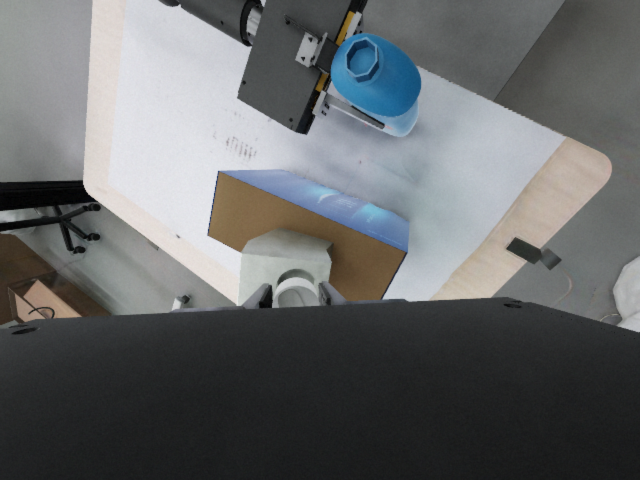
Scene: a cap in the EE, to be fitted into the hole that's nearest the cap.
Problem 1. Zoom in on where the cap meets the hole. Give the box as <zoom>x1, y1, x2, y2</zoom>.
<zoom>240, 220, 360, 340</zoom>
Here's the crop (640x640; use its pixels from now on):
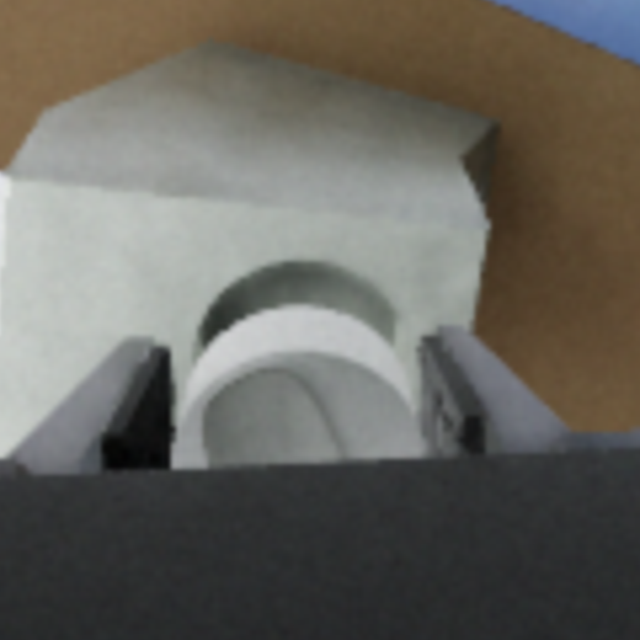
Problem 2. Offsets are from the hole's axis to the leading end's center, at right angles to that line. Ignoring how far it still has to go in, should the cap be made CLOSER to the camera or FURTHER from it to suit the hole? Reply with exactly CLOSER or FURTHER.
FURTHER
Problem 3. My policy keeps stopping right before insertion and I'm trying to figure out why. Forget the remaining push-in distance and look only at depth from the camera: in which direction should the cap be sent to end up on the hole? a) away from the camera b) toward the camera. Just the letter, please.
a
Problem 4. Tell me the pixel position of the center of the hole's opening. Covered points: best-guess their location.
[300, 359]
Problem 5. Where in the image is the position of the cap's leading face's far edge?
[302, 514]
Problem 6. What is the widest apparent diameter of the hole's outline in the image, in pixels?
215
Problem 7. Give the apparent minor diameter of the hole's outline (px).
193
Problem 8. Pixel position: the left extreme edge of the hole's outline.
[192, 366]
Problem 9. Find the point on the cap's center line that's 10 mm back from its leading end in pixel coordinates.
[298, 448]
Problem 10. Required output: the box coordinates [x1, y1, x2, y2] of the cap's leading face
[183, 306, 411, 514]
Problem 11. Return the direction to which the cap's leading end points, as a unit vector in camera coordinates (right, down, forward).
[-0.10, -0.23, 0.97]
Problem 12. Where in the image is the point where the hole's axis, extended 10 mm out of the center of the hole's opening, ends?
[301, 389]
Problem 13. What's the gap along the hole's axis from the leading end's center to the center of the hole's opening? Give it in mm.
30 mm
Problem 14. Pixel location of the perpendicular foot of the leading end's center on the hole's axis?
[304, 458]
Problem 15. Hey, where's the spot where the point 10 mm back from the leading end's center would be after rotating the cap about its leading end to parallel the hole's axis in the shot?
[299, 450]
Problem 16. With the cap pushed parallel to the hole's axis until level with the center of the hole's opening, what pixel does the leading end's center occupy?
[295, 319]
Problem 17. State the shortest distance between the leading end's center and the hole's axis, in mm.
7
